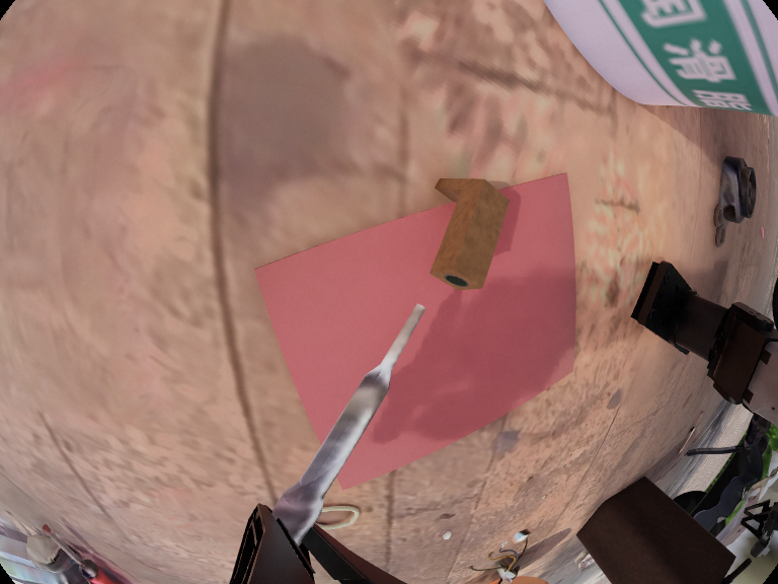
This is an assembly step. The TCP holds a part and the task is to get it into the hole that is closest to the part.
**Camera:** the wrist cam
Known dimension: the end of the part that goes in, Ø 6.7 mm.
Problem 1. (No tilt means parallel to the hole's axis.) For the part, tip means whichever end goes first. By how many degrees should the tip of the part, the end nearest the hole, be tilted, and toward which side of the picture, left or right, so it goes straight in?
8° to the left
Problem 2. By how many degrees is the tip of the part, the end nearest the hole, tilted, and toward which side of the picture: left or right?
8° to the right
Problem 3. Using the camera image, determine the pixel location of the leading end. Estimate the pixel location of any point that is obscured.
[421, 306]
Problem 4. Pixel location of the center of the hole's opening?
[456, 281]
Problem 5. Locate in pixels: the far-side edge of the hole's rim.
[454, 284]
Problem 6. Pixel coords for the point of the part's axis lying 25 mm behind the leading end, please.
[390, 360]
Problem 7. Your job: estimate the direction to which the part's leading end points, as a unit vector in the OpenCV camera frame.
[0.50, -0.84, 0.19]
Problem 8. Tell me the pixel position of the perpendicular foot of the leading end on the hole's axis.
[443, 315]
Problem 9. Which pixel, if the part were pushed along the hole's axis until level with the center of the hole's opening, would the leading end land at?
[434, 272]
